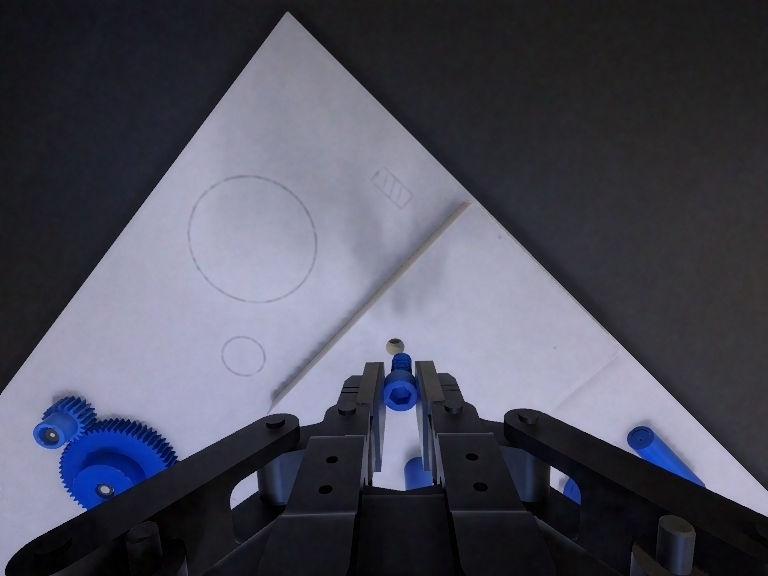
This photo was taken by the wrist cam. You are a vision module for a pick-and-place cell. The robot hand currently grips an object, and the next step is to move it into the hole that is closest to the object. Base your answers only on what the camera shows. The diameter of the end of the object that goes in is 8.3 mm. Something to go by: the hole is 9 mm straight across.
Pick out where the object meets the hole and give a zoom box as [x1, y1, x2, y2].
[340, 300, 450, 410]
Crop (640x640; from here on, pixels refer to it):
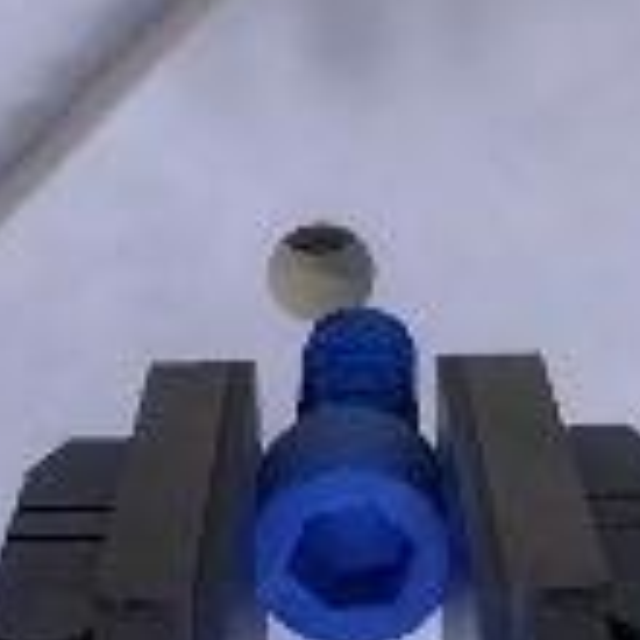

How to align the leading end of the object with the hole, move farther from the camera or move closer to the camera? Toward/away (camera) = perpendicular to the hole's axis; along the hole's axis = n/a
Farther

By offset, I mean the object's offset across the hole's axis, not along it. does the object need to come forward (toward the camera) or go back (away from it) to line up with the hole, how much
back, 6 mm

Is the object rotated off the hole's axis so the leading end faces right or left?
Right

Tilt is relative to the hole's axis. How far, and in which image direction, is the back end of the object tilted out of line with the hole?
4° to the left
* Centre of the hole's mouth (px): (320, 274)
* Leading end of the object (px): (359, 355)
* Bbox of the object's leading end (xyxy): [302, 302, 417, 406]
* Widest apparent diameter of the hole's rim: 106 px
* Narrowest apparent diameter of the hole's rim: 98 px
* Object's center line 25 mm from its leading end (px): (349, 533)
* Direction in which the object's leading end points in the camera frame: [0.07, -0.28, 0.96]
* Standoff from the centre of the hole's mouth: 27 mm
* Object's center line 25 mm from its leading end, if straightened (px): (375, 535)
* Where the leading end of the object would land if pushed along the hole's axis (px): (347, 207)
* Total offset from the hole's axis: 6 mm
